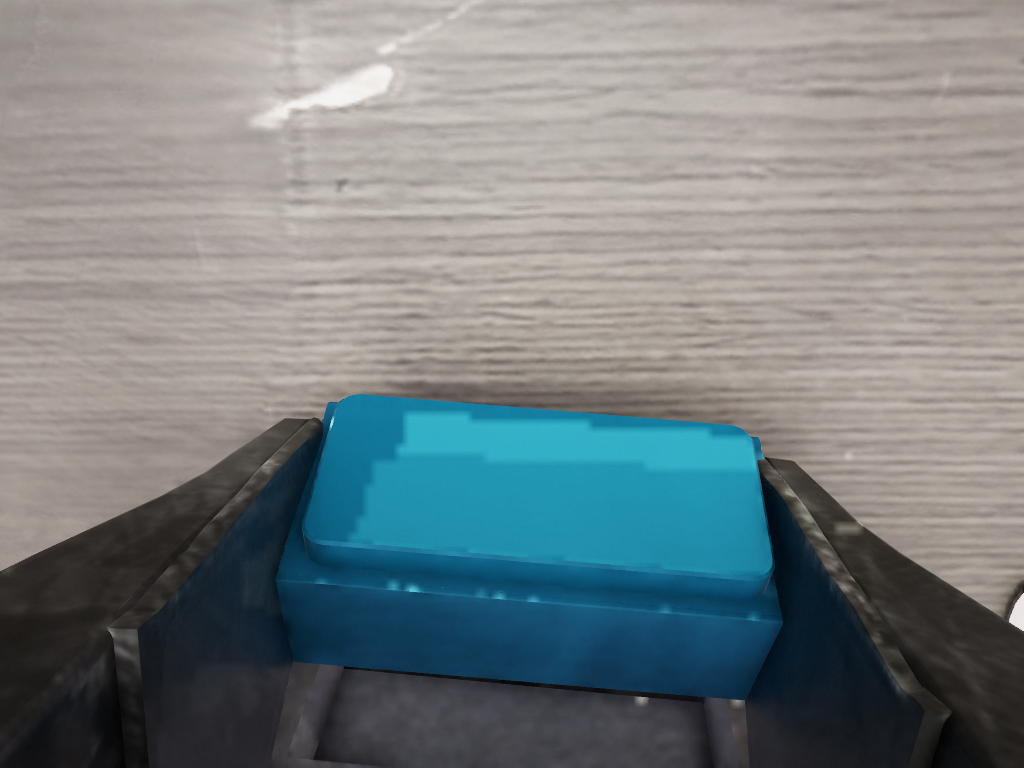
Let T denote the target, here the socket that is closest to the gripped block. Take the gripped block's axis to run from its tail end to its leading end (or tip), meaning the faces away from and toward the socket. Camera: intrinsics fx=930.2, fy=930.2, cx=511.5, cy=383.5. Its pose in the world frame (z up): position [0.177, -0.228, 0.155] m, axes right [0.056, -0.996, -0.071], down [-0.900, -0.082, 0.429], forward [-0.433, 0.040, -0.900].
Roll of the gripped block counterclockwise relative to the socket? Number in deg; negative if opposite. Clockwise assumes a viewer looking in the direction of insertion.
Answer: 2
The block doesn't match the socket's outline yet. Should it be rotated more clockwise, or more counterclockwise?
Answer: It should be rotated more clockwise.
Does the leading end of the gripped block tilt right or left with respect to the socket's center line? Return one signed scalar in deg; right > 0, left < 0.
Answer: -1
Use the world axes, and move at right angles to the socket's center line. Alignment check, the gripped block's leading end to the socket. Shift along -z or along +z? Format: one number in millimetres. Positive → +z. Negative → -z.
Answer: -0.2
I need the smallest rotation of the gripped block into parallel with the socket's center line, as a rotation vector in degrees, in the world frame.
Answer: [0, 17, 1]
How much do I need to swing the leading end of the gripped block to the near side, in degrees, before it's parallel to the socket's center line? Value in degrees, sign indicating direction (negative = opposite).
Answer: 17
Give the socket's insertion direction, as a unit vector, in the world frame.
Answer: [-1.00, 0.00, 0.00]
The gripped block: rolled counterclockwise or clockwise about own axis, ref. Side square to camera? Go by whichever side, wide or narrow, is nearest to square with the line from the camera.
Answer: Counterclockwise
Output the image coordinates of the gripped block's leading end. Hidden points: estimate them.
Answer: (529, 584)
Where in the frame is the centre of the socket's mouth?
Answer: (521, 693)
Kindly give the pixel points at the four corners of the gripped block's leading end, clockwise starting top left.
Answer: (337, 485), (731, 518), (757, 702), (290, 662)
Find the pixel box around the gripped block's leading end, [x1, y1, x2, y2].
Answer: [290, 485, 757, 702]
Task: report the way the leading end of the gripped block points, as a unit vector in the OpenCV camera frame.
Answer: [-0.05, 0.73, 0.68]
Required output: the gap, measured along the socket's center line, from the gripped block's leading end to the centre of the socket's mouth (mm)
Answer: 21.5
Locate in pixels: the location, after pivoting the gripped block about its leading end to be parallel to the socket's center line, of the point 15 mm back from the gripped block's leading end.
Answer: (536, 499)
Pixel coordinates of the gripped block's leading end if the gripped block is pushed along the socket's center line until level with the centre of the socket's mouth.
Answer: (520, 694)
